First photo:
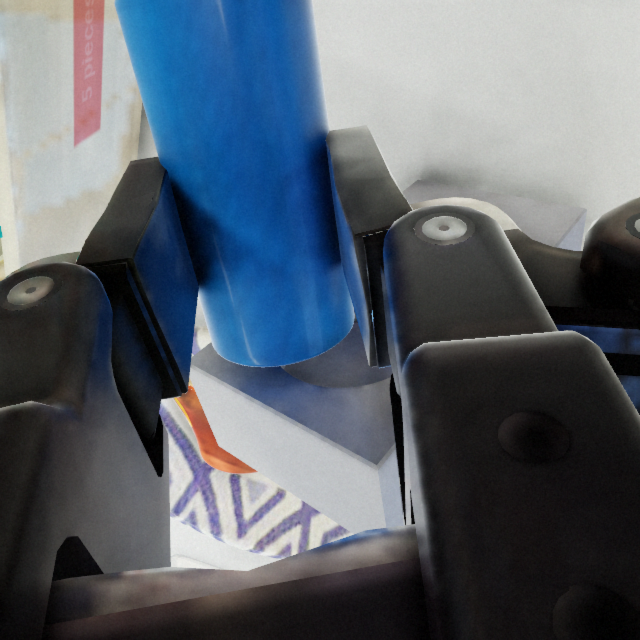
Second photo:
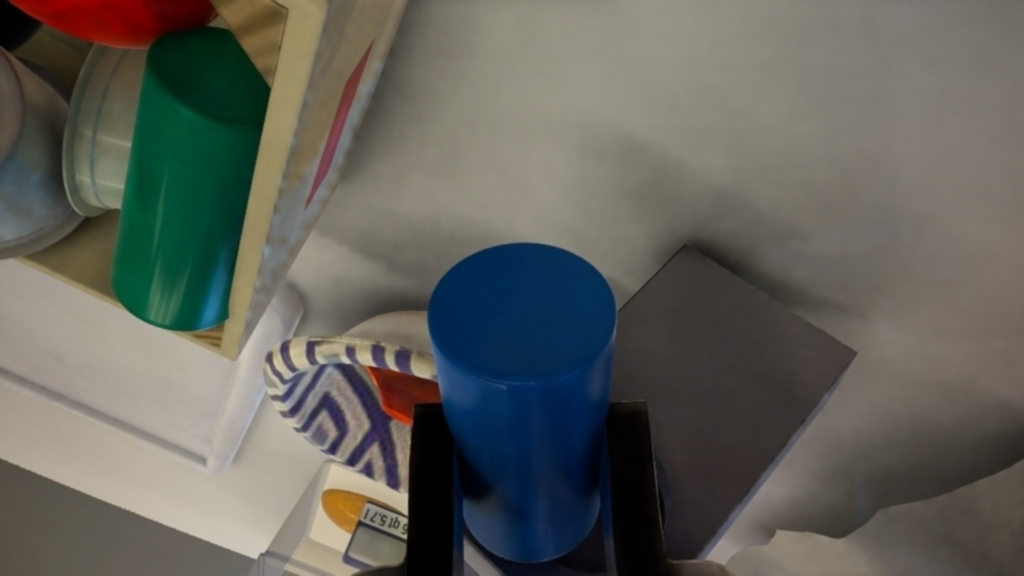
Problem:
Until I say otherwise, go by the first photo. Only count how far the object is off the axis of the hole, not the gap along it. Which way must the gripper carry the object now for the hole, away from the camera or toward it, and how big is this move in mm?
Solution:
Away from the camera, 1.9 mm.
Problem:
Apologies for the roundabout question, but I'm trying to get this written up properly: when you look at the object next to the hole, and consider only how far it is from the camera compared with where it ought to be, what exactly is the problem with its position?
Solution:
It's too close to the camera
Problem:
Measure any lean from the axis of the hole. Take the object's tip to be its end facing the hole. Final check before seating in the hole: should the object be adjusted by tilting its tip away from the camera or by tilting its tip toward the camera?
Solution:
It should be adjusted by tilting its tip 9° away from the camera.
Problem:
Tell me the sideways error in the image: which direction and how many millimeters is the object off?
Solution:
Left, 13.3 mm
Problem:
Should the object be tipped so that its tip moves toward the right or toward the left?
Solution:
Its tip should move toward the right.
